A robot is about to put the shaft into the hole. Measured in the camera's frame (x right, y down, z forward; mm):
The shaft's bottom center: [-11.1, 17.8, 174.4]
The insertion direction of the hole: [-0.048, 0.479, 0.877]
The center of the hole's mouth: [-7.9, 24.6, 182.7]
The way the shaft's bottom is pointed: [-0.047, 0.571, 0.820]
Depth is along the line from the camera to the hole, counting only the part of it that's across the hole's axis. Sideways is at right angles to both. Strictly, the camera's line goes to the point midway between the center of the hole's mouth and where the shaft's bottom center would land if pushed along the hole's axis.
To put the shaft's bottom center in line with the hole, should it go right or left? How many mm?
right, 4 mm
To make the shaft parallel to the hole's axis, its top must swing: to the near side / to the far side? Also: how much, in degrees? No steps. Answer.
near side, 6°
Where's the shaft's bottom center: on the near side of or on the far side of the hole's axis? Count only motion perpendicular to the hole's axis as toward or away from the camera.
far side
